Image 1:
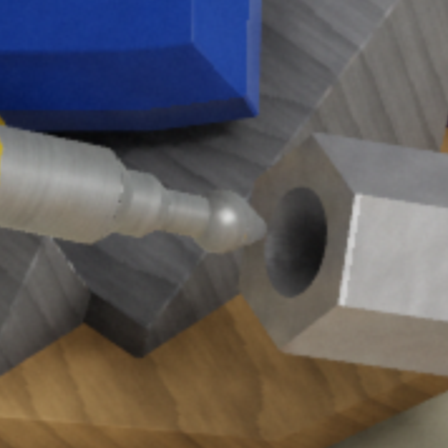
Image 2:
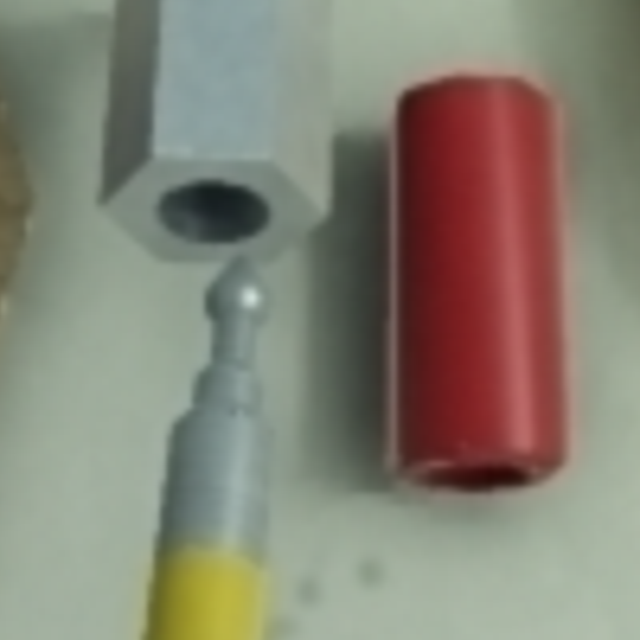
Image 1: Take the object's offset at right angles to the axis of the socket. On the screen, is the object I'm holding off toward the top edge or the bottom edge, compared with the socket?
top

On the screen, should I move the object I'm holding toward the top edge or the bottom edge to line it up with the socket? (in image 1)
bottom

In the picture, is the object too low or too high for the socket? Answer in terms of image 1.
It's too high in the picture.

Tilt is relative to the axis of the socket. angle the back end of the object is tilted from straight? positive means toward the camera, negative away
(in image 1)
-2.4°

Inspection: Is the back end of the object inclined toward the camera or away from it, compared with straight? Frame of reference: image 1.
The back end is inclined 2.4° away from the camera.

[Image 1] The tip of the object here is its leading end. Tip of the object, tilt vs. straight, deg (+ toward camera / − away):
2.4°

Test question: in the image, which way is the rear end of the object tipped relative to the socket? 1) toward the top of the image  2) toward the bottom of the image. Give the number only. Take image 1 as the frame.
1

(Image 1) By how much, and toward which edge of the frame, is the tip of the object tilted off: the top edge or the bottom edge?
2.6° toward the bottom edge

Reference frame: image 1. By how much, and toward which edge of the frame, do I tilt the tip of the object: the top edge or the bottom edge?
2.6° toward the top edge

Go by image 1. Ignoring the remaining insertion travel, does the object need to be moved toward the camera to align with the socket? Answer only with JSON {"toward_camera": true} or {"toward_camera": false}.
{"toward_camera": false}

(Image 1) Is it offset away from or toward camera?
Toward

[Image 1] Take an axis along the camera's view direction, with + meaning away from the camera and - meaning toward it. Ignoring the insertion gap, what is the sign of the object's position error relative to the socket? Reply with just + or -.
-
